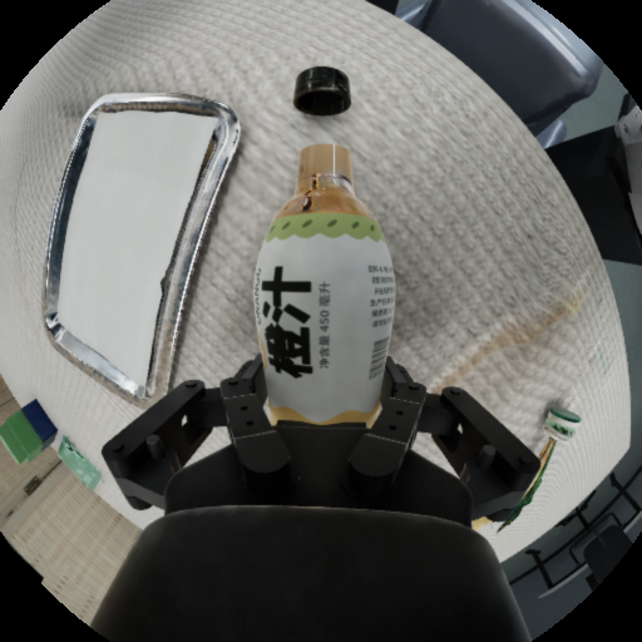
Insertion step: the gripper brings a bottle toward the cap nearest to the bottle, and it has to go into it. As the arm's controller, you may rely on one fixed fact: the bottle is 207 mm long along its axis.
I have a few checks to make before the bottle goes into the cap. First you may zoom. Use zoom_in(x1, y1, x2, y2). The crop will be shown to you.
zoom_in(100, 10, 470, 380)
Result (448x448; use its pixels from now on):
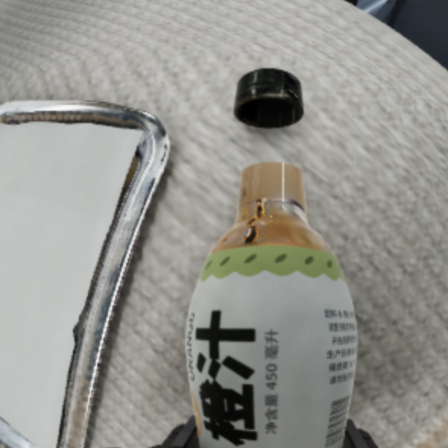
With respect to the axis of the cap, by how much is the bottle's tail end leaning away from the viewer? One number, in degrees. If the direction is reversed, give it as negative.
-4
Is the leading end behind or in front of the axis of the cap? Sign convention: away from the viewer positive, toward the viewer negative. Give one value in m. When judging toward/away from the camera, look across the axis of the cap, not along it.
-0.0021
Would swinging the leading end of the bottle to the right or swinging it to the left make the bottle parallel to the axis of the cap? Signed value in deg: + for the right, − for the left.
1
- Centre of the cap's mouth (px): [268, 113]
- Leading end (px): [271, 175]
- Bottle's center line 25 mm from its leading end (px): [271, 228]
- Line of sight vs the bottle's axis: 65°
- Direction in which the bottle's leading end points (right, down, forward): [0.00, -0.98, -0.19]
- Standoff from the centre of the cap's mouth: 0.0335 m
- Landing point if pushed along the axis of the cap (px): [272, 111]
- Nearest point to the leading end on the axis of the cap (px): [267, 176]
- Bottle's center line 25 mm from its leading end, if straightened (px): [270, 229]
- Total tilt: 4°
